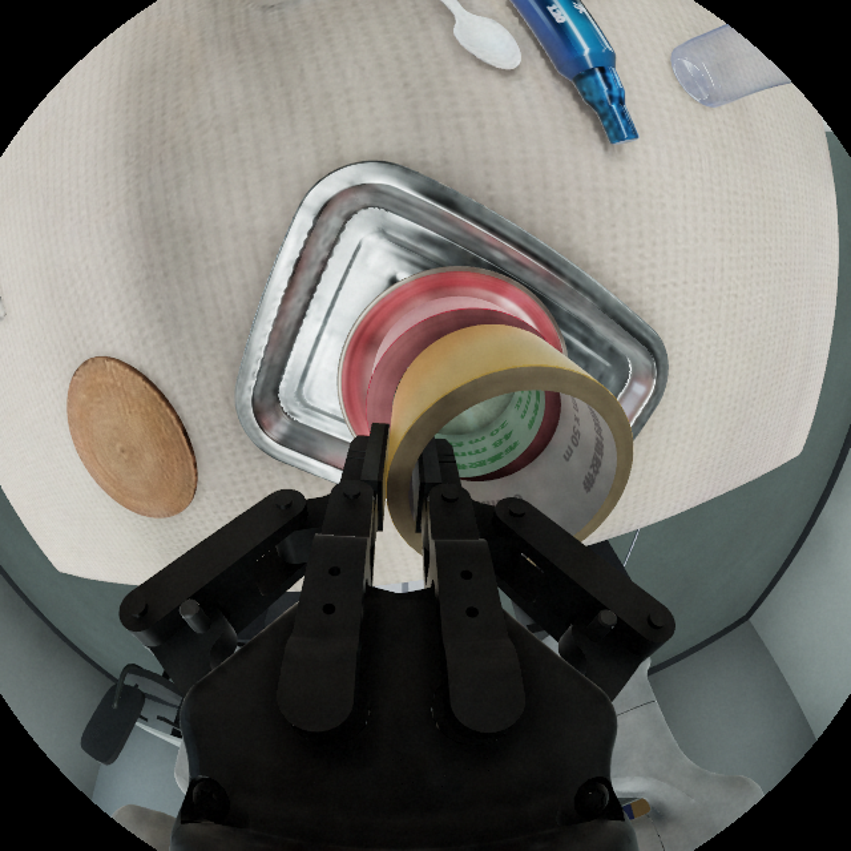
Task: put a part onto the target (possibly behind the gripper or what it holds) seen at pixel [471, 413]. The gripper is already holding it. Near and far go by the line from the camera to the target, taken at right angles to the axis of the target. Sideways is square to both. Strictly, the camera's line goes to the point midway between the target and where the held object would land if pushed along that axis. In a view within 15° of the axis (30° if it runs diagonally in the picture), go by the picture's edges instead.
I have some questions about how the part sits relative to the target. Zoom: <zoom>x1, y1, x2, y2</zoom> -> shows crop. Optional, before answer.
<zoom>270, 270, 700, 700</zoom>
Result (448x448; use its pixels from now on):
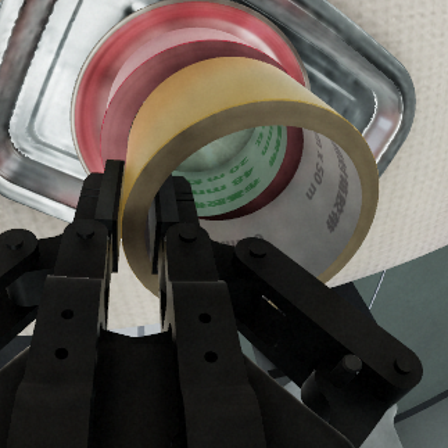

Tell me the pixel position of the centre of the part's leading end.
(227,154)

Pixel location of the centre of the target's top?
(210,149)

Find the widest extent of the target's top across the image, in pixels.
215 px

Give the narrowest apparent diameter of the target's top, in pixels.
192 px

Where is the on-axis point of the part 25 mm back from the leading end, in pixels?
(239,183)

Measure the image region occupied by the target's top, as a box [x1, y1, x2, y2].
[100, 38, 309, 235]

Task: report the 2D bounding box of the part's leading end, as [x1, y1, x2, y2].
[127, 56, 317, 231]

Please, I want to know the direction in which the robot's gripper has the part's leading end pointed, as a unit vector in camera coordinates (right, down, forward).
[-0.04, -0.47, 0.88]

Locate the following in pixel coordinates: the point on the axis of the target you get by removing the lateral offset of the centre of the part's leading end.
(211,152)

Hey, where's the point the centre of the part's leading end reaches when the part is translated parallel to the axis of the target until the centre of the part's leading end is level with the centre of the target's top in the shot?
(225,151)

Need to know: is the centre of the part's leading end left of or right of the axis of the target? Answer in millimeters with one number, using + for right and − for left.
6.1

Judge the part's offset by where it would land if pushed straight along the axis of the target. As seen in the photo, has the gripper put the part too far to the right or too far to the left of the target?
It has put it too far to the right.

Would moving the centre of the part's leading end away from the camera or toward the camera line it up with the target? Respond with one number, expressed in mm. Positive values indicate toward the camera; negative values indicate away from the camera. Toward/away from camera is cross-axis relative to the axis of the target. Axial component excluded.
4.5

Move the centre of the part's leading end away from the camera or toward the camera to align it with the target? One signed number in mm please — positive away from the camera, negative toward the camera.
-4.5
